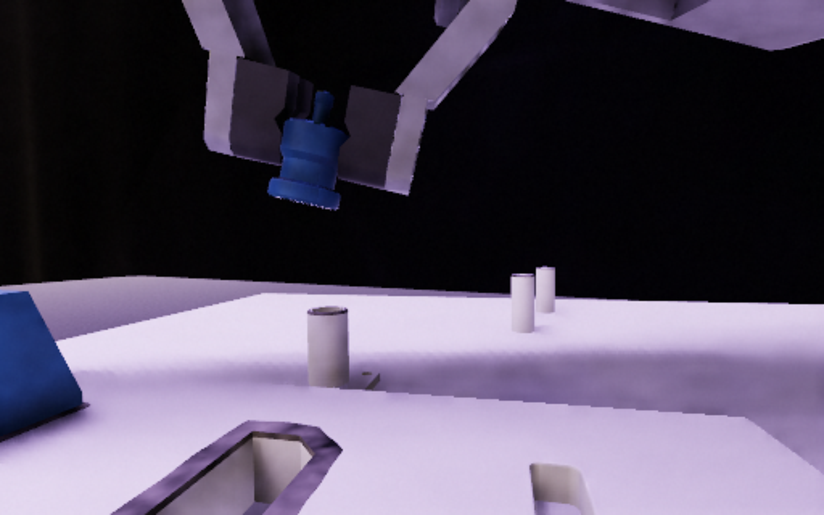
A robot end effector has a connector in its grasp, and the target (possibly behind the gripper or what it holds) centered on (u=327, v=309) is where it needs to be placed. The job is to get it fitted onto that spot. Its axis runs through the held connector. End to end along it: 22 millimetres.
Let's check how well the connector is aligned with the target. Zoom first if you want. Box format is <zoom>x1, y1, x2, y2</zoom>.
<zoom>100, 70, 470, 440</zoom>
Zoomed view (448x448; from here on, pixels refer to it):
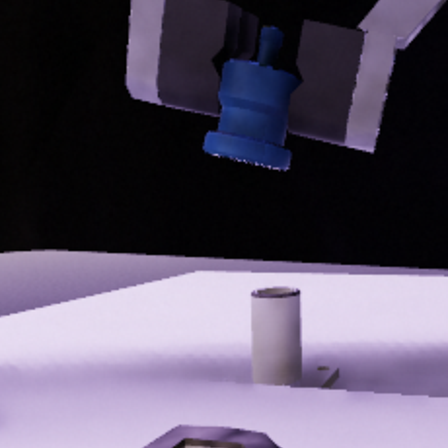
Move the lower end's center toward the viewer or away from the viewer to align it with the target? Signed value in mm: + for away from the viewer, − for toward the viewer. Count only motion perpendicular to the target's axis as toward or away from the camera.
+1
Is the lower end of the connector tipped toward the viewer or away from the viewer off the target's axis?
Away
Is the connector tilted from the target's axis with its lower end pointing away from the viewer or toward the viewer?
Away
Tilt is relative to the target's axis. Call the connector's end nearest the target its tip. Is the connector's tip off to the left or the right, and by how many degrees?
The left, 13°
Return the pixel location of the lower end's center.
x=246, y=161
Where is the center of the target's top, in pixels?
x=275, y=290
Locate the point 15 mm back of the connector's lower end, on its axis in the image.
x=264, y=71
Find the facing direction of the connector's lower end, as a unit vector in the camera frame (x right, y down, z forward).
[-0.22, 0.98, 0.05]
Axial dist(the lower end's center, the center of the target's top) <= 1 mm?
No
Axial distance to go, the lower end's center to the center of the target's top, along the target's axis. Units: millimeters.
22 mm
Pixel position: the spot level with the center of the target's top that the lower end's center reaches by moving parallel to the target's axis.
x=249, y=292
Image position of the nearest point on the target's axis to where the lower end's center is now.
x=273, y=162
